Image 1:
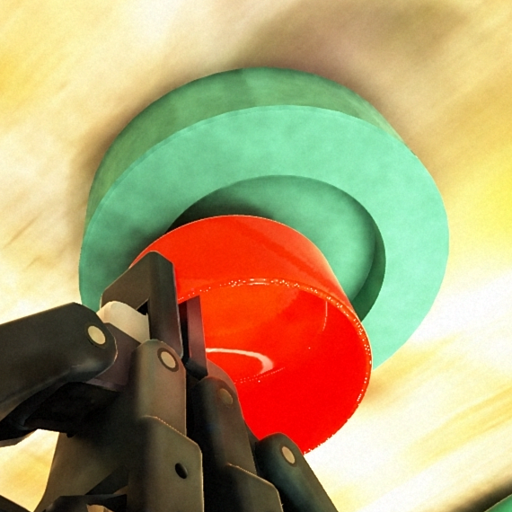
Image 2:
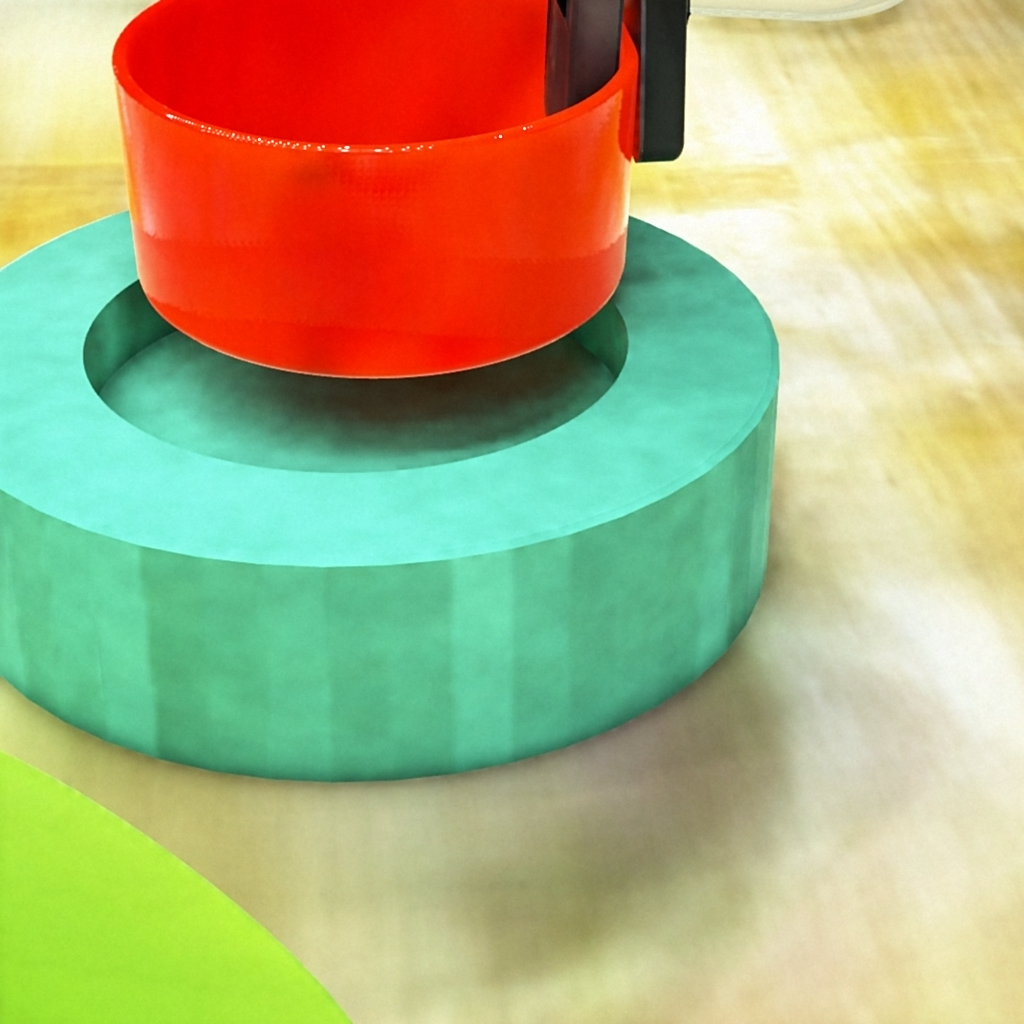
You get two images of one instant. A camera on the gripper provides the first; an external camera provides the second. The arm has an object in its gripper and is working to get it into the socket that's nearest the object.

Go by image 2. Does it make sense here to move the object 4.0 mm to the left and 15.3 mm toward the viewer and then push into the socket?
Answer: Yes. It's already straight, so go ahead.
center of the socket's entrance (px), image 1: (269, 281)
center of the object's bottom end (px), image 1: (226, 308)
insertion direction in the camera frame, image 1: [-0.12, -0.51, 0.85]
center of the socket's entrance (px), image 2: (357, 337)
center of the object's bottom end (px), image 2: (382, 265)
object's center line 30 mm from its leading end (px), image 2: (376, 73)
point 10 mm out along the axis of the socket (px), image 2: (354, 273)
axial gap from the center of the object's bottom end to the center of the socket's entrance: 3.8 mm
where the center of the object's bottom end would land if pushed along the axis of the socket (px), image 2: (383, 289)
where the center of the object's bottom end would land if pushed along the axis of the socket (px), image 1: (225, 301)
